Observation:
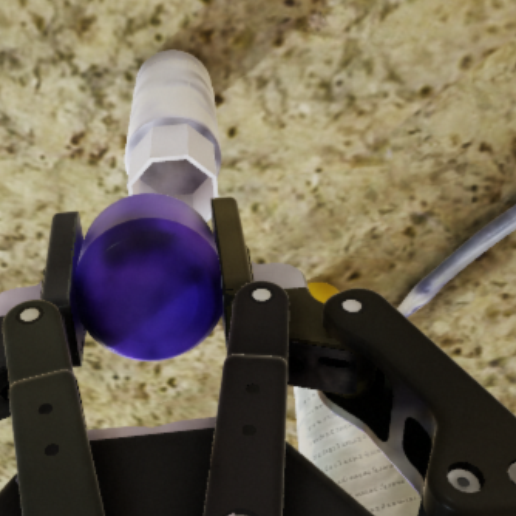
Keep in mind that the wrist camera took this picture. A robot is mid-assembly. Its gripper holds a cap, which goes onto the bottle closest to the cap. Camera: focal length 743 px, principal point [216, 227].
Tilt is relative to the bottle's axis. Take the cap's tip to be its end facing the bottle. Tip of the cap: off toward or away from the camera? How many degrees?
Away, 14°
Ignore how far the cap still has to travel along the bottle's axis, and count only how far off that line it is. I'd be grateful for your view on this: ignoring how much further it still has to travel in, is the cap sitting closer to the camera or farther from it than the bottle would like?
closer
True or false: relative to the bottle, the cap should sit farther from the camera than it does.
True
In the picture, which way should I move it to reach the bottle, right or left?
right
